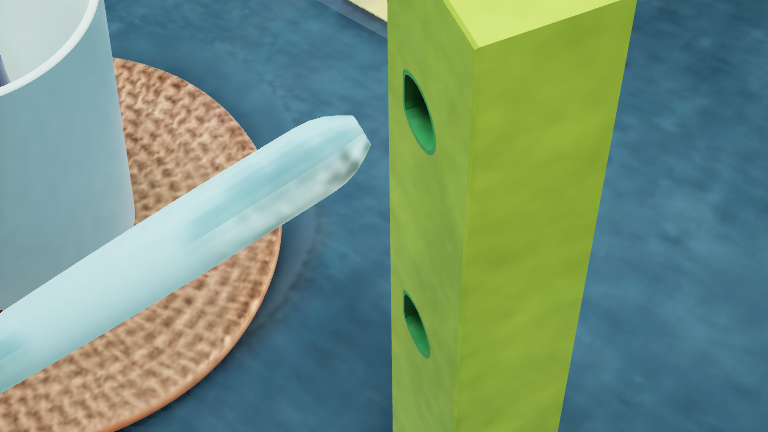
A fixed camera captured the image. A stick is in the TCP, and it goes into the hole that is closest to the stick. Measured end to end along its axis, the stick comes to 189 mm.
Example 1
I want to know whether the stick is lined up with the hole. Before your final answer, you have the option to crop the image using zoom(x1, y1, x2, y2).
zoom(180, 0, 550, 370)
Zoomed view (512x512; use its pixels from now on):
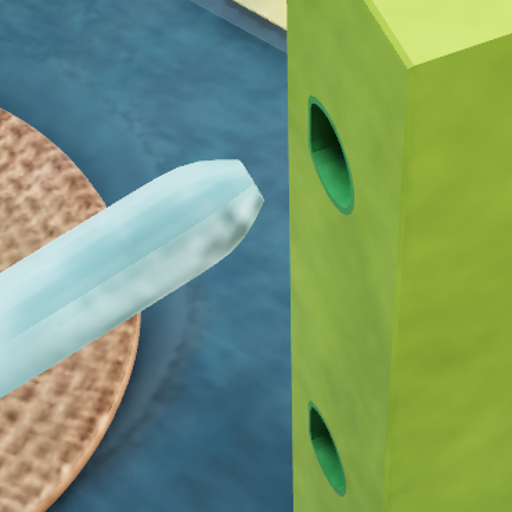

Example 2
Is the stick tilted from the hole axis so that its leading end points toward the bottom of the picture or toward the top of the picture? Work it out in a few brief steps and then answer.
Leading end at [251, 180]
30 mm back along its center line: [68, 293]
If it were straight, that would be at [47, 250]
The difference has a component of 48.2 px toward the bottom of the picture
At about 7.31 px/mm, that's 48.2 / 7.31 = 6.6 mm
Its rear end leans asin(6.6 / 30) = 13° that way, so its leading end points toward the top of the picture
So: up

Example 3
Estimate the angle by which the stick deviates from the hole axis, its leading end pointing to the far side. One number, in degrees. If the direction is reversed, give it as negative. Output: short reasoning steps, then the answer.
If it were straight, the stick would be seen about 77° from end-on
It's seen about 92° from end-on
Its rear end leans 92 - 77 = 15° to the far side, so its leading end points to the near side
So: -15

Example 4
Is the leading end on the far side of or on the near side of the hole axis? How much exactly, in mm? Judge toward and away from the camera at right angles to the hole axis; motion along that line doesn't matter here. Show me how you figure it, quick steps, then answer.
Leading end at [251, 180], hole at [328, 155]
Gap along the axis ≈ 11.4 mm
Pushed straight in, it lands at [326, 154]
Its miss has a component of 0.7 px to the far side
Scale that way ≈ 1.94 px/mm
Offset = 0.7 / 1.94 = 0.4 mm
So: 0.4 mm to the far side
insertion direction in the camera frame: [0.92, -0.33, 0.23]
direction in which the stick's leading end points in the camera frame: [0.85, -0.52, -0.05]
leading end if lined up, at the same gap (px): [252, 181]
